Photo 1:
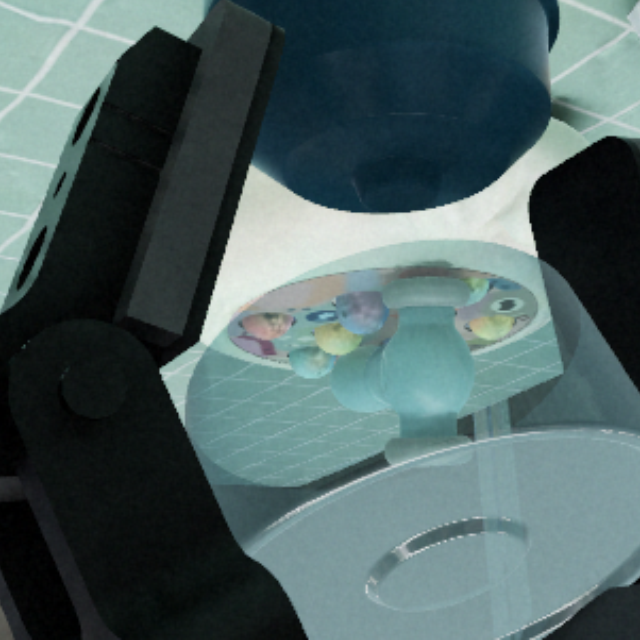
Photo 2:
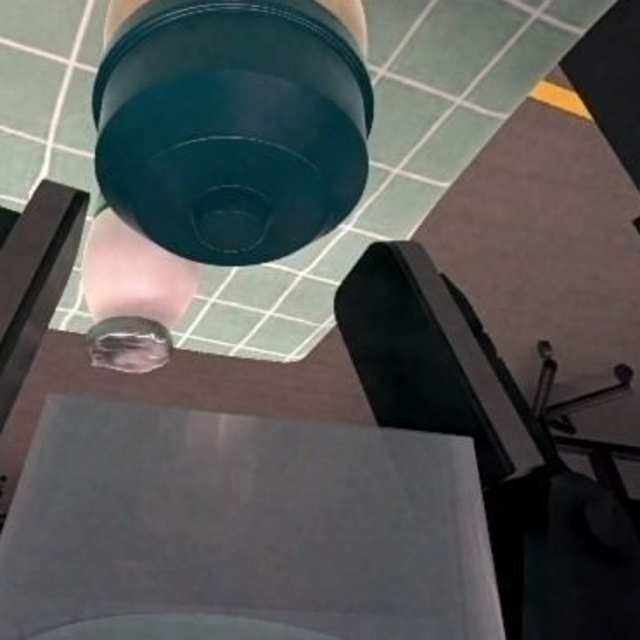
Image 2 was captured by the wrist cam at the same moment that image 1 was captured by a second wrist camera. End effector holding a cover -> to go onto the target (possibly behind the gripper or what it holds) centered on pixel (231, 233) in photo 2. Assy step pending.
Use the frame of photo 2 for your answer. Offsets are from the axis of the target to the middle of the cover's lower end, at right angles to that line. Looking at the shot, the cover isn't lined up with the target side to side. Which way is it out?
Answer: Right
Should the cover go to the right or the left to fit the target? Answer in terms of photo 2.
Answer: It should go to the left.
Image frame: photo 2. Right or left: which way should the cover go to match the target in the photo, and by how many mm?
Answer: Left, 3.3 mm
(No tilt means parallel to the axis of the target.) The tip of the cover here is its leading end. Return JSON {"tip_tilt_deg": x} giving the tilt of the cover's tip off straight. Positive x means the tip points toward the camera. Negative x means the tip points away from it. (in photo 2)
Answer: {"tip_tilt_deg": 21}
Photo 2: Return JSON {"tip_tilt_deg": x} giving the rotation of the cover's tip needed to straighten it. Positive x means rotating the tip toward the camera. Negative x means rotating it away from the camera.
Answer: {"tip_tilt_deg": -21}
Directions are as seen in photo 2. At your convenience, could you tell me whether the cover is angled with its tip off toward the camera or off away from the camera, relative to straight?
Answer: Toward
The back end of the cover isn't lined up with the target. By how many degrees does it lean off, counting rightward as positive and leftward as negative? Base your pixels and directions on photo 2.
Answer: -6°
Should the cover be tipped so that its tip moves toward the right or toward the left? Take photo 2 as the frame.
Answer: Its tip should move toward the left.
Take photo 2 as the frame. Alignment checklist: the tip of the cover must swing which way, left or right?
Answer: left
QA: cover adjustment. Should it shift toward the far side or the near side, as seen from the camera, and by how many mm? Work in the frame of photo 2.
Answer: Near side, 2.5 mm
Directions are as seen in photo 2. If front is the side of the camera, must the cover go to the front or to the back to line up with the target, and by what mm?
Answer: To the front, 2.5 mm.
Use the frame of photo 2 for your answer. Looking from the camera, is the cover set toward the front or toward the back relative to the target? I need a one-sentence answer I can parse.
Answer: It is set toward the back.
